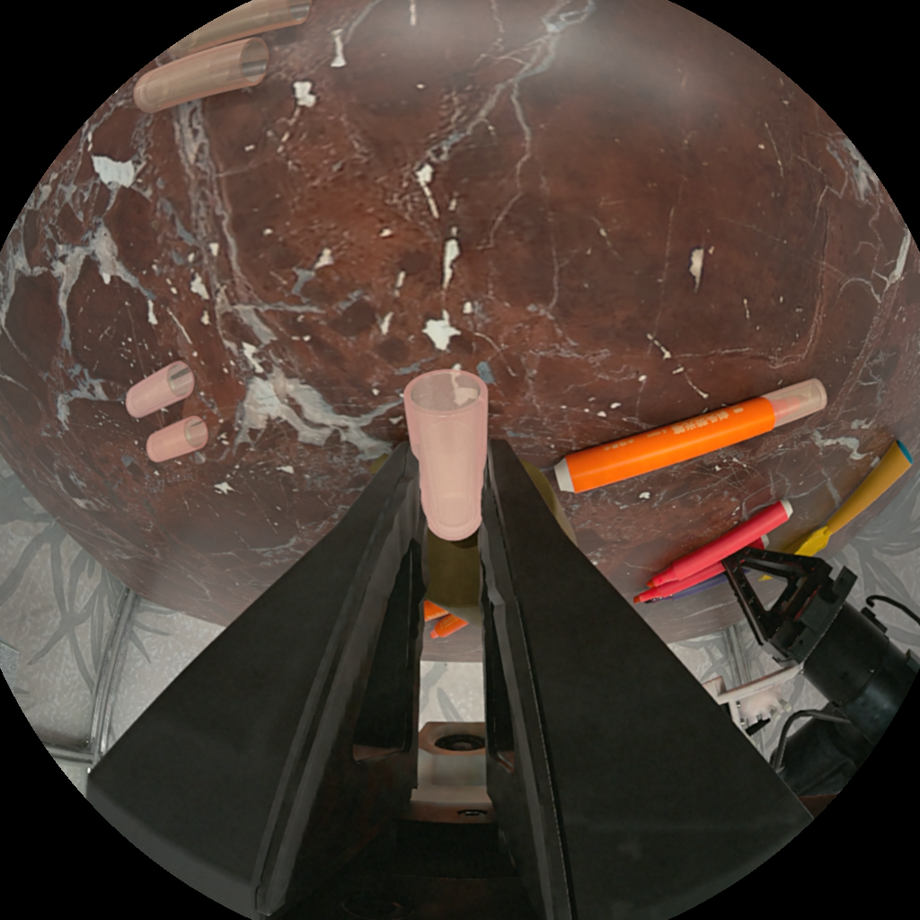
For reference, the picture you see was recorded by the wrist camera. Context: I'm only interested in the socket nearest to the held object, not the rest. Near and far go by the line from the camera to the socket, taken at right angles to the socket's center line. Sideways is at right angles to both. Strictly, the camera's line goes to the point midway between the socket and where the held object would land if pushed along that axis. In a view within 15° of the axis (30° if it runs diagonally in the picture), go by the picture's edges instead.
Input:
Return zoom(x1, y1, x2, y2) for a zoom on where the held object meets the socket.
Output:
zoom(290, 380, 570, 660)
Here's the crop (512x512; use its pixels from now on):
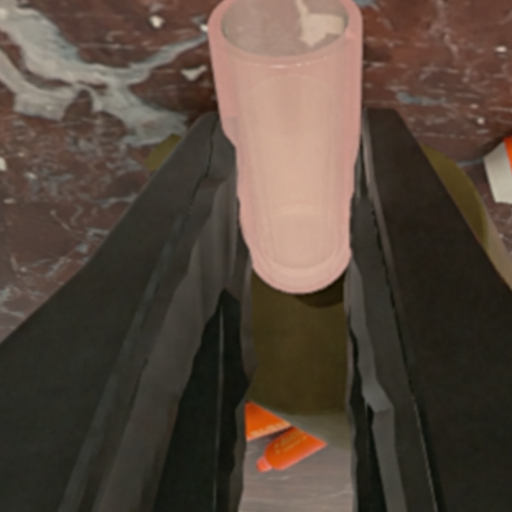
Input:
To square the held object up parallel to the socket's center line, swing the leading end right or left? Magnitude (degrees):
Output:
right, 22°
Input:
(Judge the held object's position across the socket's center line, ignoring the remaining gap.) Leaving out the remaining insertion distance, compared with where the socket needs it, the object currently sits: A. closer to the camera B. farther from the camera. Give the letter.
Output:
A
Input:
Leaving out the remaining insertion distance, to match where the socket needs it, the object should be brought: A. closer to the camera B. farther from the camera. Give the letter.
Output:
B
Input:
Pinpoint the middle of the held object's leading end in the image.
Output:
(300,247)
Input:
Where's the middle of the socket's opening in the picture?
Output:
(330,260)
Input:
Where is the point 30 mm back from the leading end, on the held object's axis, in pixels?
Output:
(287,66)
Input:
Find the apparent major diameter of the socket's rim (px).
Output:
104 px
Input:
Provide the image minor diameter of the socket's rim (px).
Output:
78 px
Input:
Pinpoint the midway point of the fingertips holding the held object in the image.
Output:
(298,152)
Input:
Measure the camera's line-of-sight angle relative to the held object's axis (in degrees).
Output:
36°
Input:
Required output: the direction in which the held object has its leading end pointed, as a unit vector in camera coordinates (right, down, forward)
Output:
[0.03, 0.70, 0.71]
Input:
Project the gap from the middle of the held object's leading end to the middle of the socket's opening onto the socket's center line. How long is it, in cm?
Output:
0.9 cm
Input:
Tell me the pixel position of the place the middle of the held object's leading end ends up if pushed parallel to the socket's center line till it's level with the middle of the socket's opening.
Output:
(332,280)
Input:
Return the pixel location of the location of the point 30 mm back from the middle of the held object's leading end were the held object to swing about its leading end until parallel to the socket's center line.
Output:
(158,99)
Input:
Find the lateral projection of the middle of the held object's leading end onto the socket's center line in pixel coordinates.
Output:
(298,226)
